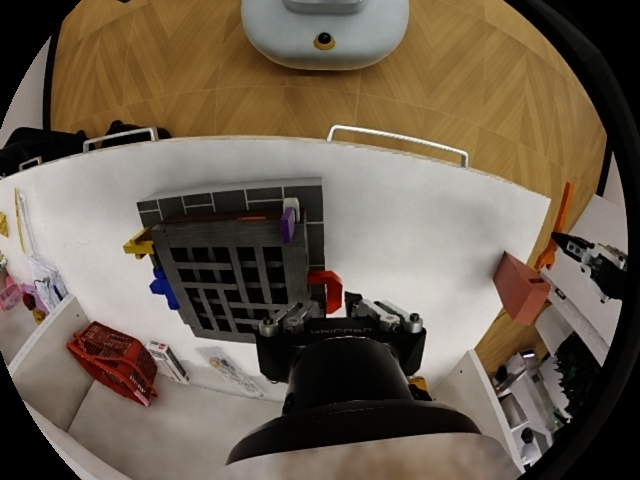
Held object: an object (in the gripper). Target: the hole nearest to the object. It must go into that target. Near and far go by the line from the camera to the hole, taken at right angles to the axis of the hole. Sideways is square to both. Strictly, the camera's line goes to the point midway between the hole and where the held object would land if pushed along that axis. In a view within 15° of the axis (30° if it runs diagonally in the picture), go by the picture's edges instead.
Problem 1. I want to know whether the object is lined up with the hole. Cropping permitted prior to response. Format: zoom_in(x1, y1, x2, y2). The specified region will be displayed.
zoom_in(470, 180, 610, 320)
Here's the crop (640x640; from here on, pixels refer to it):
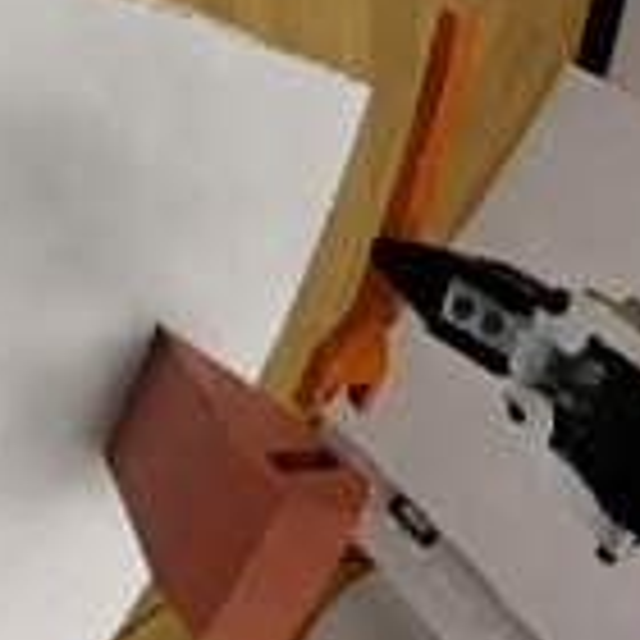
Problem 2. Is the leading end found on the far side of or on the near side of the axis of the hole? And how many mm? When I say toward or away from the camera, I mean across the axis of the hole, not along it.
Unclear from this view: somewhere between 4.0 mm to the near side and 11.0 mm to the far side. I'd look again from closer, or from another side.
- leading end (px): [330, 407]
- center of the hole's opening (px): [304, 460]
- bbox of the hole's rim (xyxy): [263, 447, 343, 474]
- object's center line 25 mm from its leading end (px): [363, 328]
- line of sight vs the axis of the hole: 68.3 degrees
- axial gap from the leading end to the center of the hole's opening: 17.9 mm
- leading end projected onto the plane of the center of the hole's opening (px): [304, 460]
